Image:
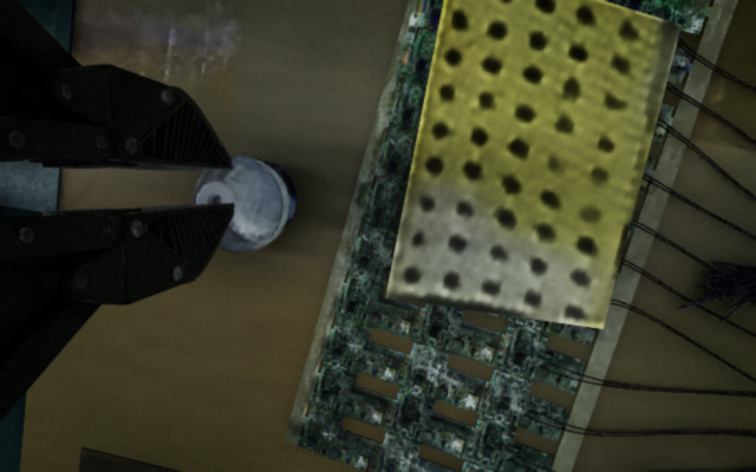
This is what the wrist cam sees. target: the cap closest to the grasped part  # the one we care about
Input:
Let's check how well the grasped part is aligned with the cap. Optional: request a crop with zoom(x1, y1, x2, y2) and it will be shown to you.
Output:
zoom(140, 90, 350, 300)
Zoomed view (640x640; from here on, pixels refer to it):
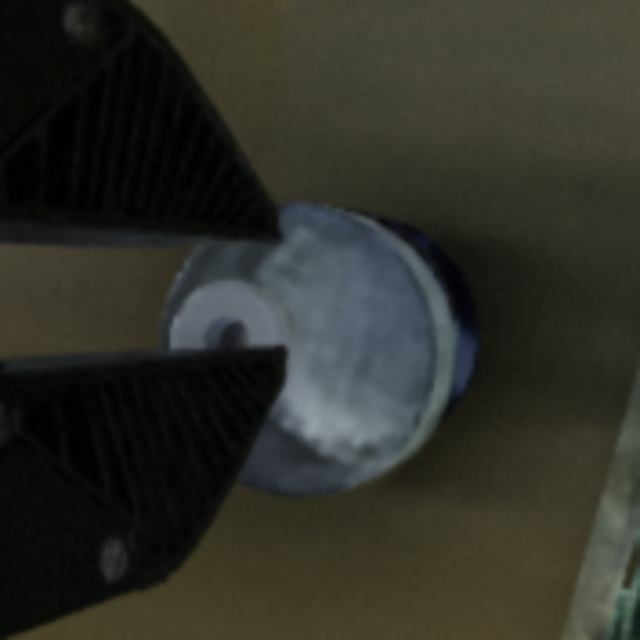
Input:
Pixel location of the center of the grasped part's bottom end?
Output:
[240, 342]
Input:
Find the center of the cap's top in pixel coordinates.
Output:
[293, 351]
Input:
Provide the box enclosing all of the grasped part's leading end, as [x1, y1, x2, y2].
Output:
[182, 283, 299, 401]
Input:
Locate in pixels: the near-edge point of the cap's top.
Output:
[435, 353]
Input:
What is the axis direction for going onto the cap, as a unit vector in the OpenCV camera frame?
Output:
[0.16, -0.06, 0.99]
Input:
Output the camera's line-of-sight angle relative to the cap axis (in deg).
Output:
25 degrees
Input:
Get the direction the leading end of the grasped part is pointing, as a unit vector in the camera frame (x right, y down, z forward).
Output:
[0.05, 0.03, 1.00]
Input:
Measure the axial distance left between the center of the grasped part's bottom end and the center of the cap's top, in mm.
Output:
31.5 mm
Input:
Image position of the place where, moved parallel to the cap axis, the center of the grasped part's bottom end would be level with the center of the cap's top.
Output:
[338, 344]
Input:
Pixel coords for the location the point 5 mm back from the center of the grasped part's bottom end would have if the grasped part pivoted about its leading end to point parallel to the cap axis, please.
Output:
[222, 342]
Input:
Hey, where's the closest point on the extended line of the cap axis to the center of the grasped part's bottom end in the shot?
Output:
[188, 350]
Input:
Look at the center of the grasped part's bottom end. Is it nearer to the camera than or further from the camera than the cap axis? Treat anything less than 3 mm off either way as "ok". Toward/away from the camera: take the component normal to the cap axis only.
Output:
nearer
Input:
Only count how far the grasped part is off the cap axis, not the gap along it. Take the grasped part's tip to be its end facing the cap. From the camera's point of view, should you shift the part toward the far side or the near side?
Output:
The far side
